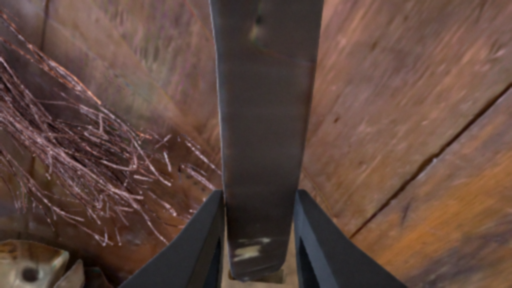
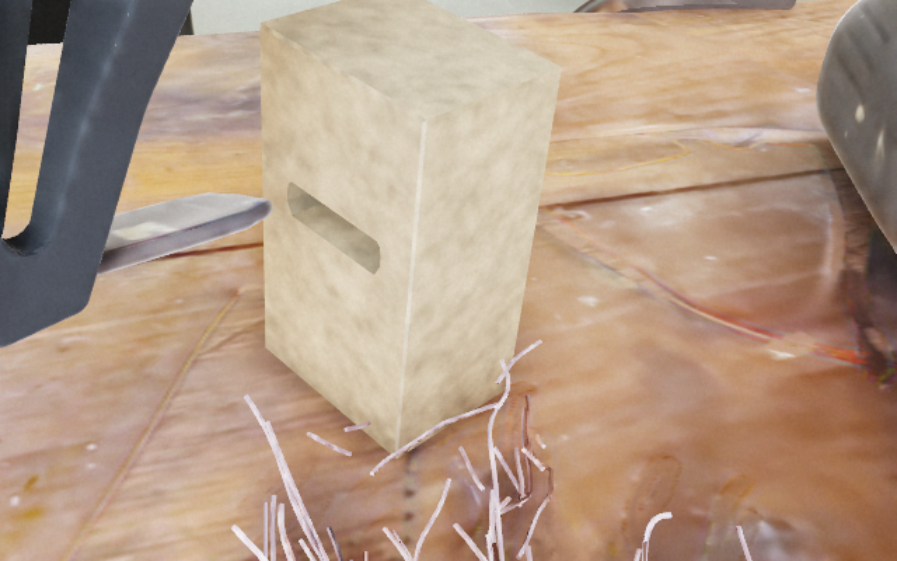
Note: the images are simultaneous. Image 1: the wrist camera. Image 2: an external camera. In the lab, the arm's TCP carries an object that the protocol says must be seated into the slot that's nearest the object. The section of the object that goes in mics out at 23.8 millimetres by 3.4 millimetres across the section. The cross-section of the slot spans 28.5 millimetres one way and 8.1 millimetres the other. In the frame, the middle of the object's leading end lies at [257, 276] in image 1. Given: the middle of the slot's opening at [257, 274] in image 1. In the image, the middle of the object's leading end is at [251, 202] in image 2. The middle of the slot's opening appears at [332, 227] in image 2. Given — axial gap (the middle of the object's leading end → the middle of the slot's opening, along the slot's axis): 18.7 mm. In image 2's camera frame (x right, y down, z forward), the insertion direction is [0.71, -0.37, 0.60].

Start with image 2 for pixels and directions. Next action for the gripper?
Swing the object's rear end 5° toward the bottom of the picture and 4° further from the camera, pivoting on its leading end. Twist it 21° clockwise, as seen from its rear end. Shift the object 10.0 mm toward the bottom of the picture and 8.1 mm further from the camera. Then guide it straight in.
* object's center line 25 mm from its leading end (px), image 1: [258, 244]
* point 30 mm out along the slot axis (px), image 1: [259, 234]
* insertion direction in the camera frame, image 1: [-0.02, 0.81, 0.59]
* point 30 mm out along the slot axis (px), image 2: [201, 285]
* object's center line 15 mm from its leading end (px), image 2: [178, 223]
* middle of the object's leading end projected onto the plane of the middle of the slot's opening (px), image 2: [332, 170]
